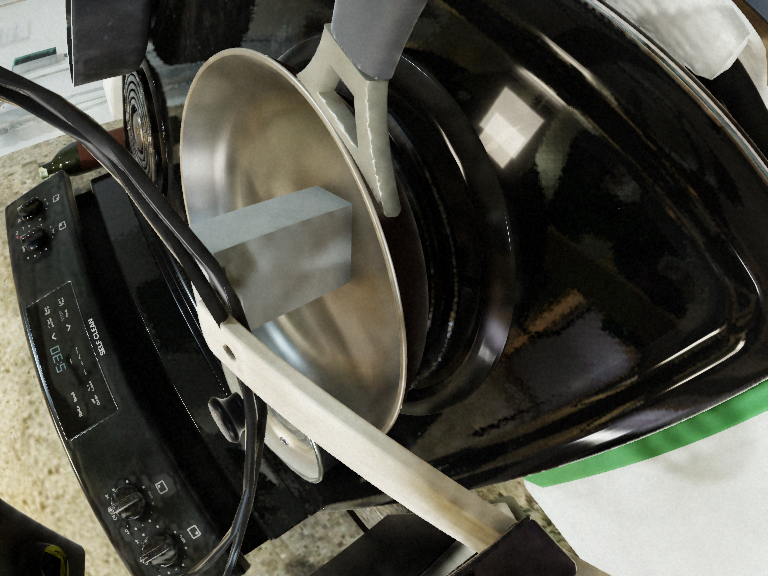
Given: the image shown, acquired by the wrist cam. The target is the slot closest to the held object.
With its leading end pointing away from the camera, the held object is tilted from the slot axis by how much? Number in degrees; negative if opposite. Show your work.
Leading end at (204, 319)
50 mm back along its center line: (288, 394)
If it were straight, that would be at (270, 399)
The difference has a component of 10.3 px further from the camera
At about 1.75 px/mm, that's 10.3 / 1.75 = 5.9 mm
Its back end leans asin(5.9 / 50) = 7° that way, so its leading end points nearer to the camera
Answer: -7
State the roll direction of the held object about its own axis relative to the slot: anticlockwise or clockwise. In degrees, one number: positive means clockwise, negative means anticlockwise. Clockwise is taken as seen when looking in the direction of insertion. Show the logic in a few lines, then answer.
Across its leading end, its midline runs from (198, 323) to (210, 315)
Matched to the slot, that would run from (198, 322) to (210, 315)
So it's rolled about 1° anticlockwise
Answer: -1
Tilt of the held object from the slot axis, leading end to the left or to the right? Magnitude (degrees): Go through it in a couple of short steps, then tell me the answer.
Leading end at (204, 319)
50 mm back along its center line: (288, 394)
If it were straight, that would be at (270, 399)
The difference has a component of 16.5 px to the right
At about 3.02 px/mm, that's 16.5 / 3.02 = 5.5 mm
Its back end leans asin(5.5 / 50) = 6° that way, so its leading end points to the left
Answer: Left, 6°
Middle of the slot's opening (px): (232, 294)
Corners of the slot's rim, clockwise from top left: (217, 268), (235, 261), (245, 318), (229, 325)
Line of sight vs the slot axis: 40°
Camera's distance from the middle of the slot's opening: 16.5 cm
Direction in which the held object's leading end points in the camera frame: [-0.79, -0.45, 0.41]
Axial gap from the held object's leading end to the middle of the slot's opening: 1.2 mm
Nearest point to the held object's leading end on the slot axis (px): (233, 296)
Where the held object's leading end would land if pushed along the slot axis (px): (203, 317)
